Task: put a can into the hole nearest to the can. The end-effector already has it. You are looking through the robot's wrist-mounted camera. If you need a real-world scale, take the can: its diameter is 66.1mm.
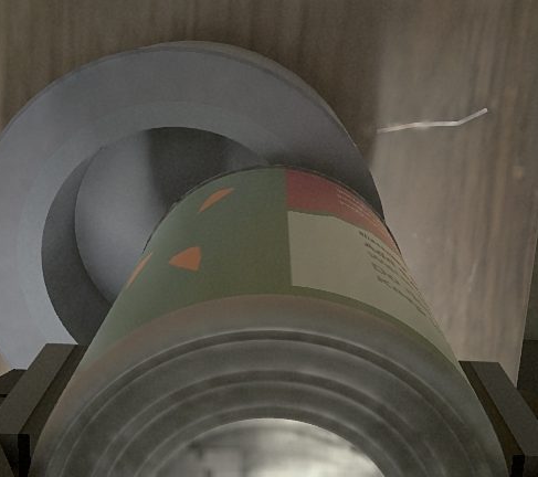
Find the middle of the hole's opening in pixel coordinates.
(177, 262)

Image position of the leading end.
(271, 297)

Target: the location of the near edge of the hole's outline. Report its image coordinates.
(201, 129)

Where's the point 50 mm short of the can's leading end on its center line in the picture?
(270, 381)

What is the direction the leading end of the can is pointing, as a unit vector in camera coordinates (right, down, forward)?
[0.00, -0.25, 0.97]

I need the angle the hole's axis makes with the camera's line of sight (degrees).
18 degrees

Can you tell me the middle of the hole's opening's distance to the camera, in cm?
21.1 cm

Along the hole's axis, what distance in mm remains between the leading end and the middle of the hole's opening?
5.0 mm

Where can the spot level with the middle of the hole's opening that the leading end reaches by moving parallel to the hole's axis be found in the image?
(271, 291)

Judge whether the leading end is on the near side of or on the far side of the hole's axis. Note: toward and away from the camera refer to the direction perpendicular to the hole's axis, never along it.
Far side

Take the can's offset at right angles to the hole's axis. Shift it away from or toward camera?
Toward

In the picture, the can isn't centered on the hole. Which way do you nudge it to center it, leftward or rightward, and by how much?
Leftward, 24.4 mm

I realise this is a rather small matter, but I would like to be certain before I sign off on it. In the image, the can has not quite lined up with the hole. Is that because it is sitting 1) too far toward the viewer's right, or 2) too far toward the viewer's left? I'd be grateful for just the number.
1

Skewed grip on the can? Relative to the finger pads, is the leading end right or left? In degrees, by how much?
0 degrees

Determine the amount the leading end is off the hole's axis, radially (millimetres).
24.6 mm
